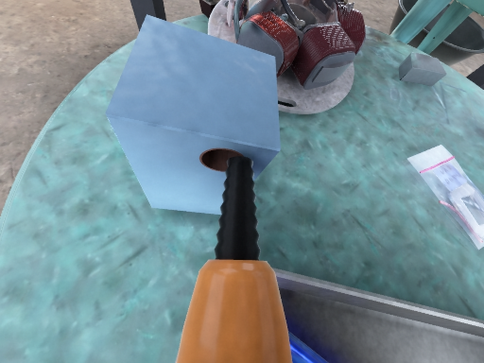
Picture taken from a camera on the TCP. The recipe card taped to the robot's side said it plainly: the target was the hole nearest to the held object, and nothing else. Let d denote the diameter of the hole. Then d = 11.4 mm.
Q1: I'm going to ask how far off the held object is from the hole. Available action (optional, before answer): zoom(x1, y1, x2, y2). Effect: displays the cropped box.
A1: zoom(140, 100, 360, 320)
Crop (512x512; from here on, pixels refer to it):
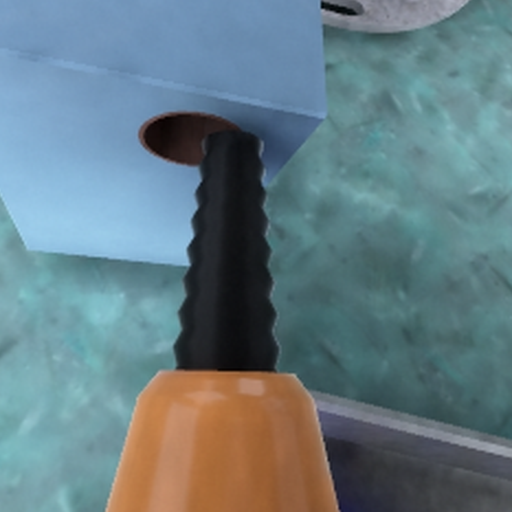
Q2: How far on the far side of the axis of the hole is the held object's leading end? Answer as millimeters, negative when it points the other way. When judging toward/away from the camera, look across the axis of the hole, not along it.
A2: -2.6
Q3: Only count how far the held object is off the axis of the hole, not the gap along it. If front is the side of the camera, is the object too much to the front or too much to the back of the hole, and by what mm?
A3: Too much to the front, 2.6 mm.
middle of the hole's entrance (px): [193, 141]
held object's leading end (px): [232, 142]
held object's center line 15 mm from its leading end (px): [228, 277]
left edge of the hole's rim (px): [143, 138]
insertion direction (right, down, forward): [0.03, -0.91, 0.41]
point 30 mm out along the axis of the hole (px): [169, 437]
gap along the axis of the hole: 1.1 mm
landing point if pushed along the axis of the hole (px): [233, 133]
